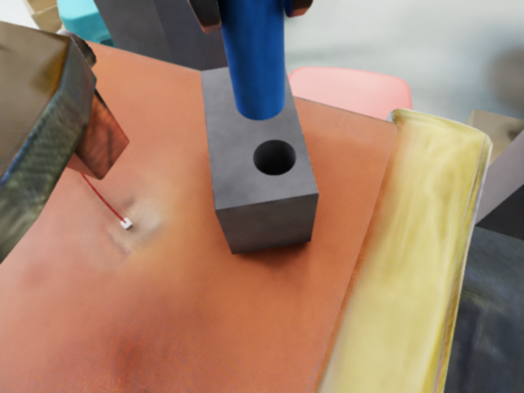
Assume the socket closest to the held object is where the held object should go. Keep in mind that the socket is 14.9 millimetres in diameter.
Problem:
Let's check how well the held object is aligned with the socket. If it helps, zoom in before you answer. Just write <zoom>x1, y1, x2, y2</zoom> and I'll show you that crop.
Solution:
<zoom>120, 10, 390, 280</zoom>
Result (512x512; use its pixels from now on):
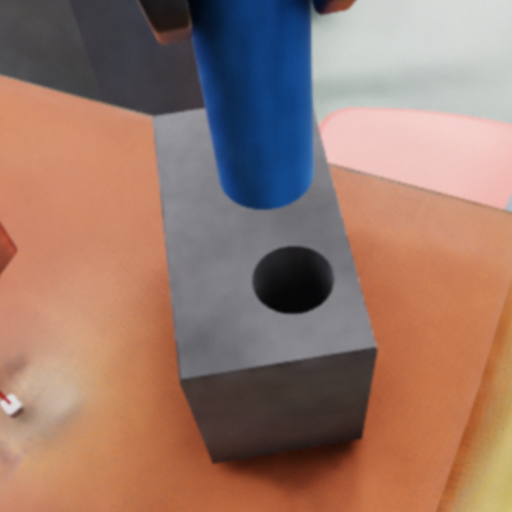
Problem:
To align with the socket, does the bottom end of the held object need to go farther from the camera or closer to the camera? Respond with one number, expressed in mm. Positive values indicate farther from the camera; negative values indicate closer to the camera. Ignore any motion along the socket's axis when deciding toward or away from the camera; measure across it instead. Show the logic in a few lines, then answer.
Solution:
Bottom at (266, 177), socket at (293, 279)
Gap along the axis ≈ 26.0 mm
Pushed straight in, it lands at (275, 275)
Its miss has a component of 5.3 px farther from the camera
Scale that way ≈ 4.52 px/mm
Offset = 5.3 / 4.52 = 1.2 mm
So: -1.2
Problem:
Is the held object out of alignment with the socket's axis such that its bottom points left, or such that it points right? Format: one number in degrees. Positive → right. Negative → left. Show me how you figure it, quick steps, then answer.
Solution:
Bottom at (266, 177)
20 mm back along its center line: (254, 64)
If it were straight, that would be at (256, 65)
The difference has a component of 2.0 px left
At about 8.05 px/mm, that's 2.0 / 8.05 = 0.2 mm
Its upper end leans asin(0.2 / 20) = 1° that way, so its bottom points right
So: 1
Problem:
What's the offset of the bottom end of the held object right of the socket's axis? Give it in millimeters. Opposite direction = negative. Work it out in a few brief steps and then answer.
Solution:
Bottom at (266, 177), socket at (293, 279)
Gap along the axis ≈ 26.0 mm
Pushed straight in, it lands at (275, 275)
Its miss has a component of 17.2 px left
Scale that way ≈ 5.46 px/mm
Offset = 17.2 / 5.46 = 3.2 mm
So: -3.2
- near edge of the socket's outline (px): (295, 314)
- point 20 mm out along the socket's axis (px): (289, 207)
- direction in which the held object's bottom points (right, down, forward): [0.07, 0.48, 0.88]
